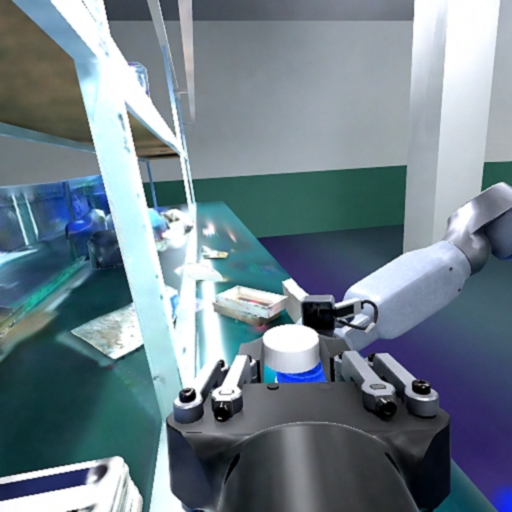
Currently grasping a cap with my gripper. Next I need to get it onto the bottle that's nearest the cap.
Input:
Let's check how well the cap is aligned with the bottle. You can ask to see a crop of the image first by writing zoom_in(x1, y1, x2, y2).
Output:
zoom_in(240, 300, 370, 430)
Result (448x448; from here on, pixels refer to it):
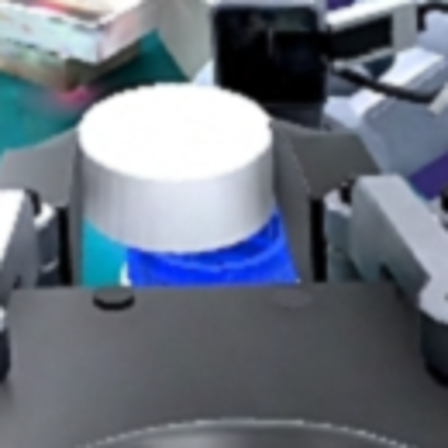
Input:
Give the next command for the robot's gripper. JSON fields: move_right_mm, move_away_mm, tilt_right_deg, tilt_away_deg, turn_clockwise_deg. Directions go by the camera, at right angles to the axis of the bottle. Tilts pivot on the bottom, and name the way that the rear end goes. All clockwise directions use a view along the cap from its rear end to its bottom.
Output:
{"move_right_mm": 5.9, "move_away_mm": -1.6, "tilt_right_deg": 0, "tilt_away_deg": -1, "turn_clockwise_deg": 0}
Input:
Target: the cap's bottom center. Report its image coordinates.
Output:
[177, 198]
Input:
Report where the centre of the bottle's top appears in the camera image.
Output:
[210, 223]
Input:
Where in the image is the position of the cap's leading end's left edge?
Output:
[80, 199]
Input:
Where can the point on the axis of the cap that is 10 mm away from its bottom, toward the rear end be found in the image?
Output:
[175, 150]
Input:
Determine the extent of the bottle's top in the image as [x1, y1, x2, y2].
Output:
[129, 180, 291, 271]
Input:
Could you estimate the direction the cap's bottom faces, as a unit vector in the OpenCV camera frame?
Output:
[0.06, 0.97, 0.23]
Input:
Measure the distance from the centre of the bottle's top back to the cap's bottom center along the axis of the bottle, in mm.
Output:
4.2
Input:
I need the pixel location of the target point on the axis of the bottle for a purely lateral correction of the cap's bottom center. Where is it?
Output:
[209, 203]
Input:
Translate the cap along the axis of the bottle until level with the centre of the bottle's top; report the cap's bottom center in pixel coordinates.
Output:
[178, 218]
